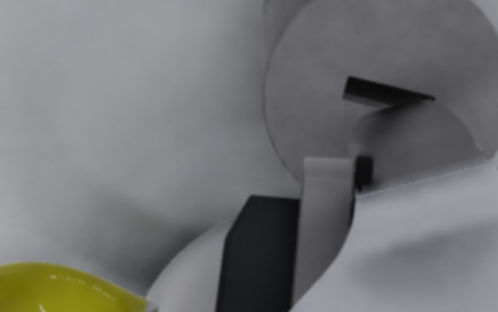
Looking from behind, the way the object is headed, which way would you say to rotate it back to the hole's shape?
Clockwise.

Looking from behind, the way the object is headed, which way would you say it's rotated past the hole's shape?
Counterclockwise.

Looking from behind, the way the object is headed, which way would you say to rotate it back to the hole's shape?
Clockwise.

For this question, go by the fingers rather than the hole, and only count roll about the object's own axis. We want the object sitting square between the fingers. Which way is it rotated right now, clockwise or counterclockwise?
Right now it's rotated counterclockwise, by 19°.

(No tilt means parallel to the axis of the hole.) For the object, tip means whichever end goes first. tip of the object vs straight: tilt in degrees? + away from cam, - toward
+14°

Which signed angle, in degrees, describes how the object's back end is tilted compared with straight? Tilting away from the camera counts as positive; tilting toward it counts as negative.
-14°

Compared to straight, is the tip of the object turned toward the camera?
No

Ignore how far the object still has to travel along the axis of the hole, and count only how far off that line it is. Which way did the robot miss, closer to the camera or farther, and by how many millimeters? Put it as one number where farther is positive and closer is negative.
+3.0 mm
